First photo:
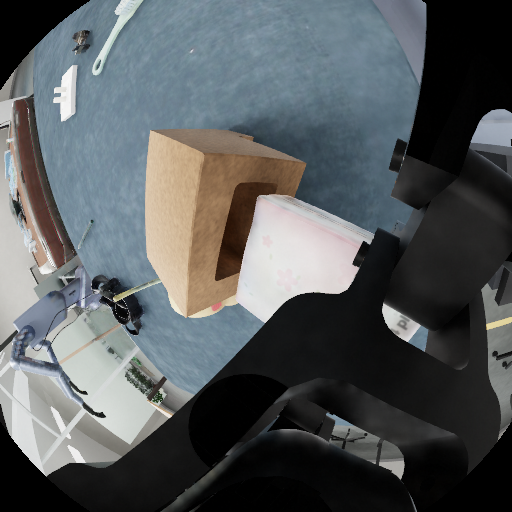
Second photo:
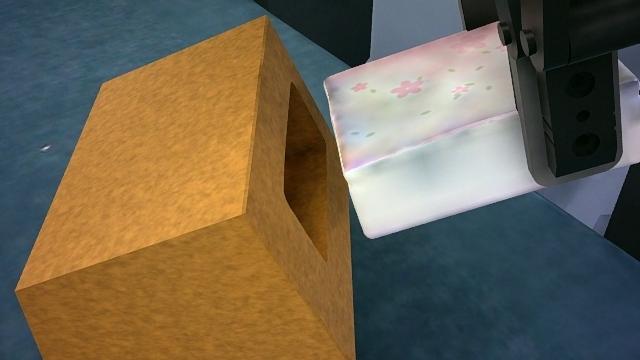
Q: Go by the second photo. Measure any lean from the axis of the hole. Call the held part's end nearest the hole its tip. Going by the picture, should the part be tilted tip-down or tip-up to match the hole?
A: tip-down
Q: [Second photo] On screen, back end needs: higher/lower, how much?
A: Higher, 1.8°
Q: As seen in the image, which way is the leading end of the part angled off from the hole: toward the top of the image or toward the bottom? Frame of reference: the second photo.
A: top
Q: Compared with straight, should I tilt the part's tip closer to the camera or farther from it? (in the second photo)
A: Farther from the camera.
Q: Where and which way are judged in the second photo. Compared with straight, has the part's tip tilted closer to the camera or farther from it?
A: Closer to the camera.
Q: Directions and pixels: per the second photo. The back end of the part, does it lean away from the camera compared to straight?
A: Yes
